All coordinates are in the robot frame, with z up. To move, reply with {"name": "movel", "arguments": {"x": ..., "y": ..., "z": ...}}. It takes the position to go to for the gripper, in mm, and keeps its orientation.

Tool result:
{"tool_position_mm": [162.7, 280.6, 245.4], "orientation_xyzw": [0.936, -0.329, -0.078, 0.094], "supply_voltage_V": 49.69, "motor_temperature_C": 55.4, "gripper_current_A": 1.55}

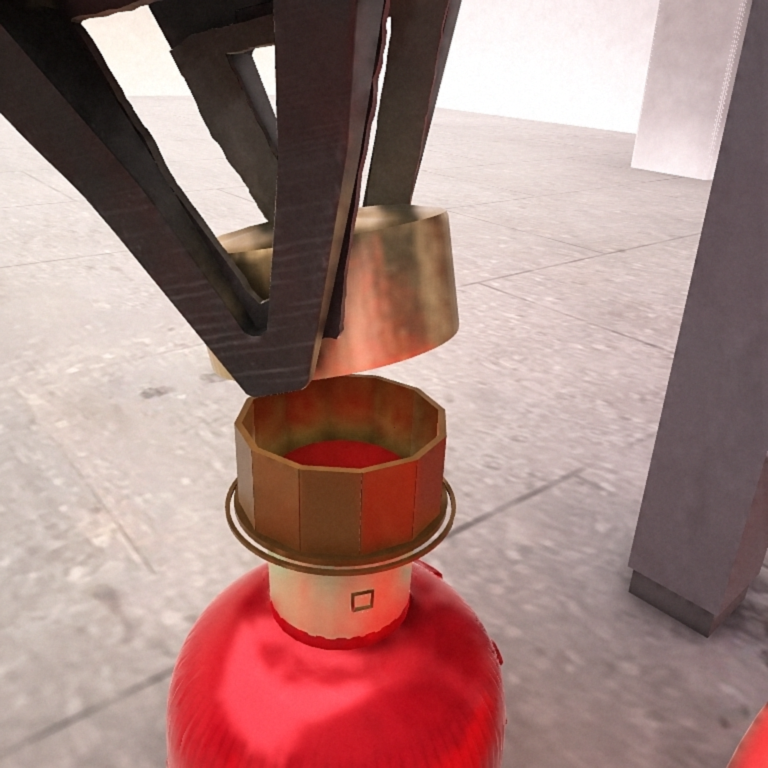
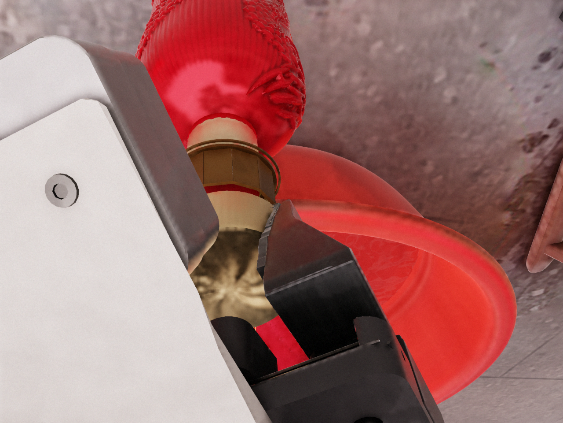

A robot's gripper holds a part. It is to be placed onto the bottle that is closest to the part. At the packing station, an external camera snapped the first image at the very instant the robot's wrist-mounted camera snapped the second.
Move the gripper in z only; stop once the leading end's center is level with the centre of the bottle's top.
{"name": "movel", "arguments": {"x": 162.7, "y": 280.6, "z": 231.1}}
